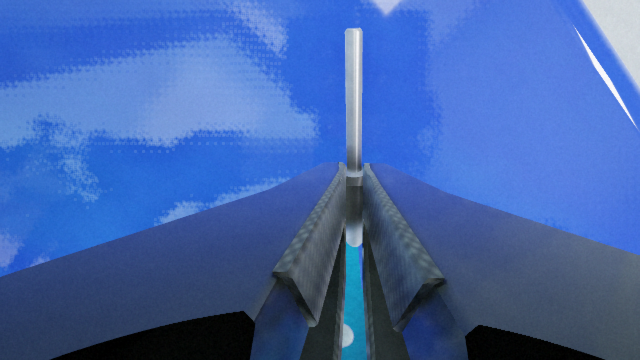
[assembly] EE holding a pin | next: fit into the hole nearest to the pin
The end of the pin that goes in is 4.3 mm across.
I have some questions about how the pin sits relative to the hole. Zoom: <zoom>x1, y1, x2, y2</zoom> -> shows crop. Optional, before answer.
<zoom>210, 60, 510, 360</zoom>
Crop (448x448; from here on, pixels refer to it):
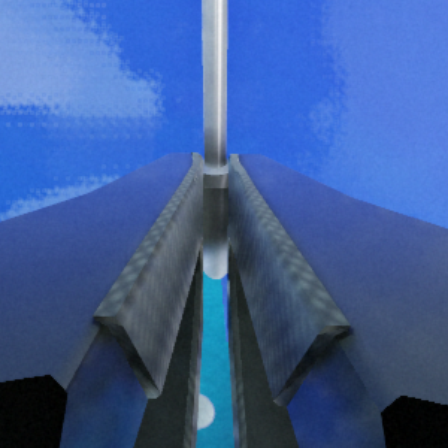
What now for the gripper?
Tilt the pin's back end 9° right, pivoting on its leading end. Move the pin 3 mm towards the camera. Then slide it straight in.
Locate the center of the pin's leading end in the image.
(215, 275)
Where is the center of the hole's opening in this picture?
(193, 409)
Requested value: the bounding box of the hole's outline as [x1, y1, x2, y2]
[173, 392, 213, 427]
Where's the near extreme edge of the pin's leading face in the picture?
(214, 283)
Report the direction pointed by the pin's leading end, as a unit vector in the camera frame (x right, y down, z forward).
[0.05, 0.90, 0.44]
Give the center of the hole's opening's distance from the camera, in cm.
10.5 cm
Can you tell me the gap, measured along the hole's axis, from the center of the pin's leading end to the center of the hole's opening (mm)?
28 mm
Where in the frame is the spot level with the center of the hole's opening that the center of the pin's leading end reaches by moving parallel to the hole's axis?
(193, 394)
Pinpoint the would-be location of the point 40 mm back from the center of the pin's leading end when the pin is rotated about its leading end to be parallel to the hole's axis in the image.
(262, 23)
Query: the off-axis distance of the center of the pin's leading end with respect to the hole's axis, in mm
3 mm
